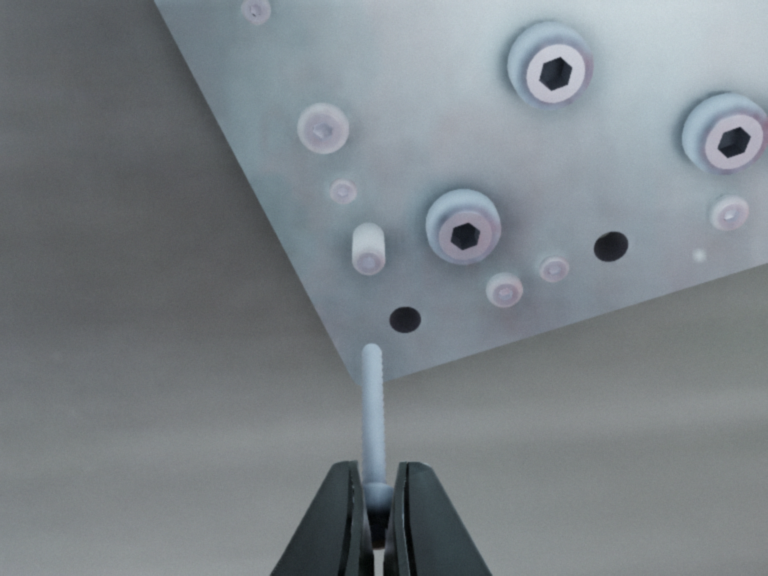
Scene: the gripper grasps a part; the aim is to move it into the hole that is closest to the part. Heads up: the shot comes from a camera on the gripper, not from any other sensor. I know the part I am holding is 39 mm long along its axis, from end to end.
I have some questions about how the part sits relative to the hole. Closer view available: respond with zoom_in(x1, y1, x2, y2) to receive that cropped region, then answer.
zoom_in(250, 230, 540, 520)
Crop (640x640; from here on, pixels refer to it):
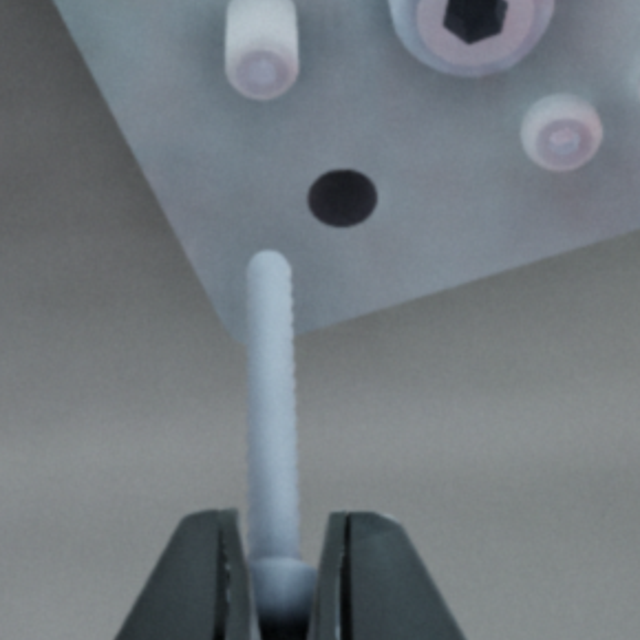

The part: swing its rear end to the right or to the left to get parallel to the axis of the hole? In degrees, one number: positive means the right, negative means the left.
0

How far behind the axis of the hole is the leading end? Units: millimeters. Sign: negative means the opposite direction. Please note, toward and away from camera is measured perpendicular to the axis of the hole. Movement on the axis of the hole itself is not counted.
-3.7

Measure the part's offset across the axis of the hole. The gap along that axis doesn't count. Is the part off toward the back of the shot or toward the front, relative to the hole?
Toward the front

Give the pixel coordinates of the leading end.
(268, 265)

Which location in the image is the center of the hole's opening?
(342, 198)

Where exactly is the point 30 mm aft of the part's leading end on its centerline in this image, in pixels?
(273, 548)

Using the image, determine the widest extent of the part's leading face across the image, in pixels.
45 px

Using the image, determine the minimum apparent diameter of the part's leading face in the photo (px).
37 px

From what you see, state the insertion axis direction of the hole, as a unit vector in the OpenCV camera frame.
[-0.02, -0.52, 0.85]

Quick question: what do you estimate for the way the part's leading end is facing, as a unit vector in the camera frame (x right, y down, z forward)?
[-0.03, -0.51, 0.86]

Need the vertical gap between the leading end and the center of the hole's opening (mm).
14.3 mm

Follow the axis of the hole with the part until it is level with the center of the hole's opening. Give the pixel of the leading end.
(266, 165)
